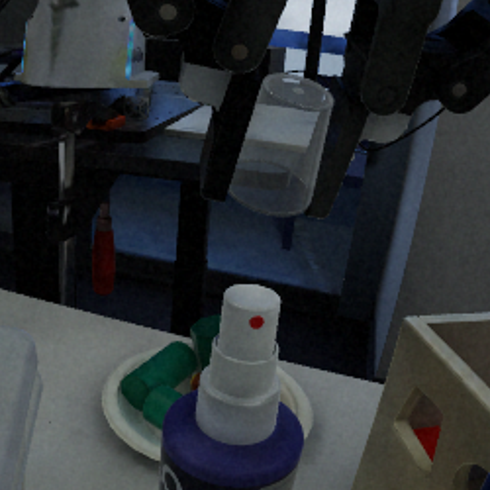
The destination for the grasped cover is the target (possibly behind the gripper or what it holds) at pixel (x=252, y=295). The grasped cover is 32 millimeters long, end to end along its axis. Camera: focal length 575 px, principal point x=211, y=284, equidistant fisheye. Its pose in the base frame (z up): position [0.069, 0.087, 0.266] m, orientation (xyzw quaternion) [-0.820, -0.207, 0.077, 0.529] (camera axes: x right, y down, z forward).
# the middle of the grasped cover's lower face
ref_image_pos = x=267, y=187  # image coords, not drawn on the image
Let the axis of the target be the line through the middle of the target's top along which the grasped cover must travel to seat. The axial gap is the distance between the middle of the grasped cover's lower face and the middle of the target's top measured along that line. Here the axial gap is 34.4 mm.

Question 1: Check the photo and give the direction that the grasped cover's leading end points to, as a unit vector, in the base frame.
[-0.24, 0.26, -0.93]

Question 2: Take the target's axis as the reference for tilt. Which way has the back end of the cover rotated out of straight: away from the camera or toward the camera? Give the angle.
Toward the camera, 19.0°

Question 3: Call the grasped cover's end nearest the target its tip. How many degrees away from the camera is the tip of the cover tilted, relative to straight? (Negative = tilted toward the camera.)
19.0°

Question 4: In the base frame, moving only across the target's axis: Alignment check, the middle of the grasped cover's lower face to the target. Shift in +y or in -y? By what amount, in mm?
0.4 mm +y

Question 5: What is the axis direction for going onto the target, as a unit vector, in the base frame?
[0.00, 0.00, -1.00]

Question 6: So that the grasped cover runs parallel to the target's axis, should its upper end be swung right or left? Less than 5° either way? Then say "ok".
left

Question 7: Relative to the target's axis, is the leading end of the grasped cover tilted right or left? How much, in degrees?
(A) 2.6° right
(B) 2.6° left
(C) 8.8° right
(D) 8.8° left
D

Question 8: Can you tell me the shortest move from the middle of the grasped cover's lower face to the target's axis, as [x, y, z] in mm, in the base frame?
[-0.2, 0.4, 0.0]

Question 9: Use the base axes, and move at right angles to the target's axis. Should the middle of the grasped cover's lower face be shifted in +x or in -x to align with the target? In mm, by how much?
0.2 mm -x

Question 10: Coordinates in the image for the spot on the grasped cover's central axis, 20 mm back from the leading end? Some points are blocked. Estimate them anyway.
x=286, y=127

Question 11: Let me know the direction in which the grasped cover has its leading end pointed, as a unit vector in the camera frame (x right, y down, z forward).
[-0.20, 0.69, 0.70]

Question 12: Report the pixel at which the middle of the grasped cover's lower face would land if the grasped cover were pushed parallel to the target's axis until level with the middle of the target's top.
x=253, y=296

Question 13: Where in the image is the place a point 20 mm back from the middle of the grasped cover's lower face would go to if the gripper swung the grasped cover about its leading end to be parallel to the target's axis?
x=276, y=117

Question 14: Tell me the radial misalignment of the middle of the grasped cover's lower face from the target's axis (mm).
0.5
